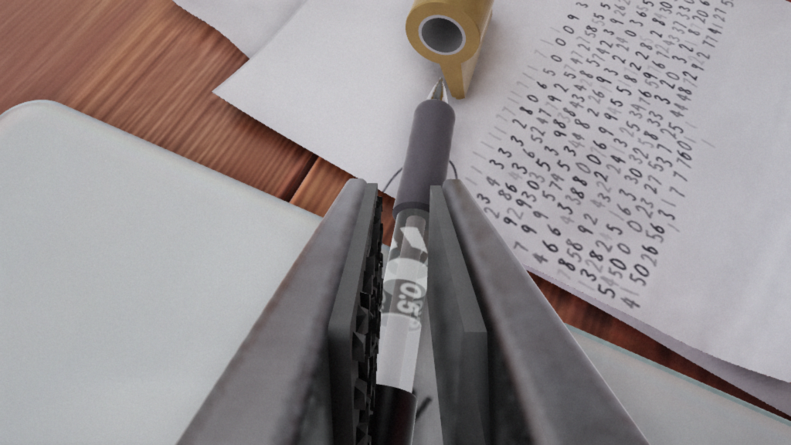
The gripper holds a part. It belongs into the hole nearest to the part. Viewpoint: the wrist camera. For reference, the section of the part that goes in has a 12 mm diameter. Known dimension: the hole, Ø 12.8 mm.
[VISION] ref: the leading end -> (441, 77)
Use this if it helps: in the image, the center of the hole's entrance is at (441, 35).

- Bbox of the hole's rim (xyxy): [421, 17, 462, 52]
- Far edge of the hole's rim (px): (436, 50)
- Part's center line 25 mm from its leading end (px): (430, 135)
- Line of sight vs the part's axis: 38°
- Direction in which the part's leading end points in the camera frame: [0.17, -0.82, 0.55]

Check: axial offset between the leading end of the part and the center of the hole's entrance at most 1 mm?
No

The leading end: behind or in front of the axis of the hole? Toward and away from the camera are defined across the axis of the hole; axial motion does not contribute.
Behind

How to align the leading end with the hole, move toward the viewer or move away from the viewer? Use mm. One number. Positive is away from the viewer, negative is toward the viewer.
-6.0

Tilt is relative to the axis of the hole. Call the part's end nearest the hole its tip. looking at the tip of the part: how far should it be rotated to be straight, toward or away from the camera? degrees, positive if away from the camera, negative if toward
-12°

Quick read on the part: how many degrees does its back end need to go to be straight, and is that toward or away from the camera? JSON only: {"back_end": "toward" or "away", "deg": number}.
{"back_end": "away", "deg": 12}

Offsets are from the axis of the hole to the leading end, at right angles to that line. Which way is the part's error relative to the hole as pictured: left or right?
Right

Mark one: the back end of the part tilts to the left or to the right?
right

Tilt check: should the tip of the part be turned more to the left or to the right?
right
